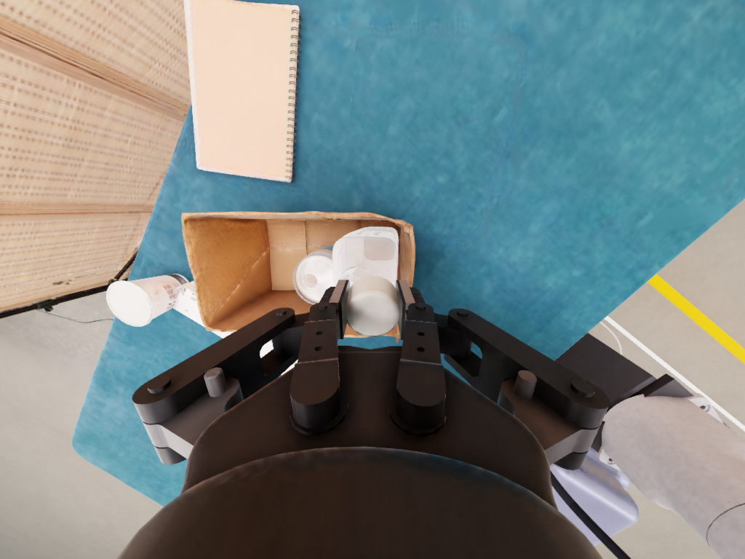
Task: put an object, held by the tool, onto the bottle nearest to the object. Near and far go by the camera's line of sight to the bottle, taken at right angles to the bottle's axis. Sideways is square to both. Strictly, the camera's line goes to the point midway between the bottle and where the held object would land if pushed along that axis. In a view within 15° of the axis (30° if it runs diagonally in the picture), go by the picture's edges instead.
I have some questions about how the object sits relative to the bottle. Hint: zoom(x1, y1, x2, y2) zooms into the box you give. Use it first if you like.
zoom(300, 210, 450, 360)
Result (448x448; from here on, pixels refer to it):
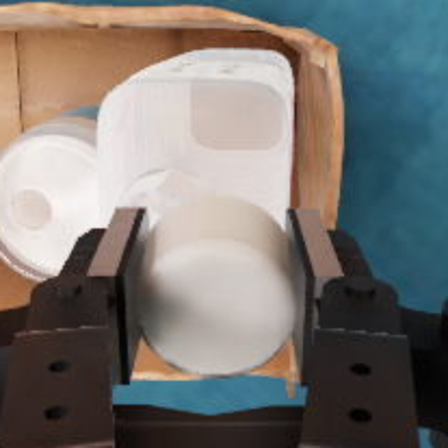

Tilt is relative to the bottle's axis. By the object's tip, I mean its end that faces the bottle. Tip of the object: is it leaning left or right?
Left.

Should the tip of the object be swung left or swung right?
It should be swung right.

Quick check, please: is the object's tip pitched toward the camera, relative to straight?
Yes

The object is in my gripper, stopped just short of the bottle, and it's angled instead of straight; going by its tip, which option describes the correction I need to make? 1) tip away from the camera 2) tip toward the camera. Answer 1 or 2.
1

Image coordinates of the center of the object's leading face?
(217, 261)

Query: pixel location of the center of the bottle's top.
(160, 243)

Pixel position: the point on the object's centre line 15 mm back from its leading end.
(215, 299)

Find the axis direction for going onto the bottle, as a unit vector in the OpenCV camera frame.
[0.11, -0.28, 0.95]

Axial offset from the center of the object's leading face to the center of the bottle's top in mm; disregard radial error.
4 mm

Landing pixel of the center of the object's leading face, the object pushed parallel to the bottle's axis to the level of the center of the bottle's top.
(219, 255)

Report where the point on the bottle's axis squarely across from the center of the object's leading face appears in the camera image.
(156, 249)

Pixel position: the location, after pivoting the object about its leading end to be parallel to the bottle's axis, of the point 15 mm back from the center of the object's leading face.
(208, 288)
